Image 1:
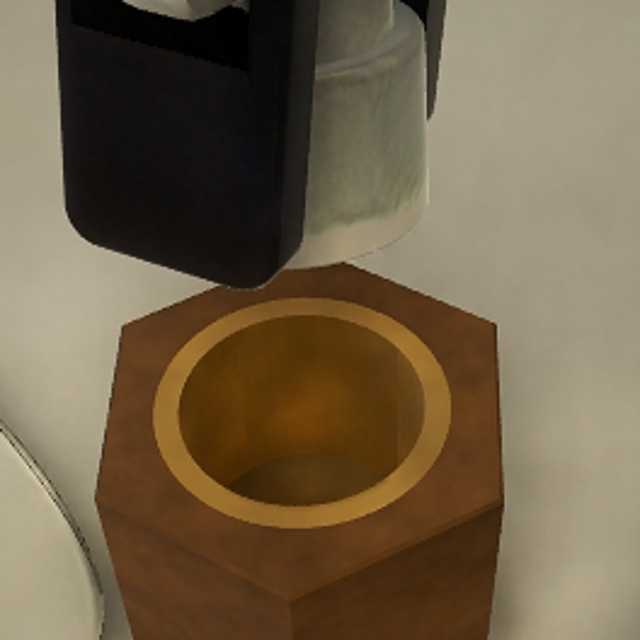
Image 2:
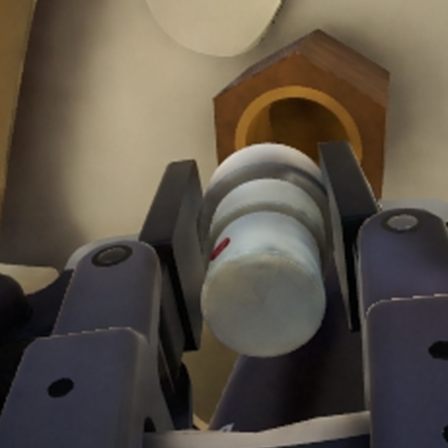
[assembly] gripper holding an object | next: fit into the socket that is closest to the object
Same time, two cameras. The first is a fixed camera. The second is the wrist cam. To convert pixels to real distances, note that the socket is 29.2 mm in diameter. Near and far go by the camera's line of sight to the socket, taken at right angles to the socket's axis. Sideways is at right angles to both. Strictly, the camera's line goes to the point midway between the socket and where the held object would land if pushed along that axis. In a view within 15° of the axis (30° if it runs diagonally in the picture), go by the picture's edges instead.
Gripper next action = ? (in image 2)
Tilt the object's tail end 8 degrees left and 14 degrees away from the camera, pivoting on its leading end. Then push it straight in.
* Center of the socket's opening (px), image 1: (300, 405)
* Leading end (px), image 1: (289, 205)
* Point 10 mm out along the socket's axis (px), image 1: (296, 349)
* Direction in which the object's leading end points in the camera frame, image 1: [0.09, 0.79, 0.61]
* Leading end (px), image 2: (268, 204)
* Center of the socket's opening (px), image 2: (297, 149)
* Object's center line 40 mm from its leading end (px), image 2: (268, 288)
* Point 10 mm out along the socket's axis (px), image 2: (289, 164)
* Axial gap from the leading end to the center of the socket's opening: 0.0319 m
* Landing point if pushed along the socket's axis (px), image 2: (296, 151)
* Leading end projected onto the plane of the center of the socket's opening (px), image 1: (303, 408)
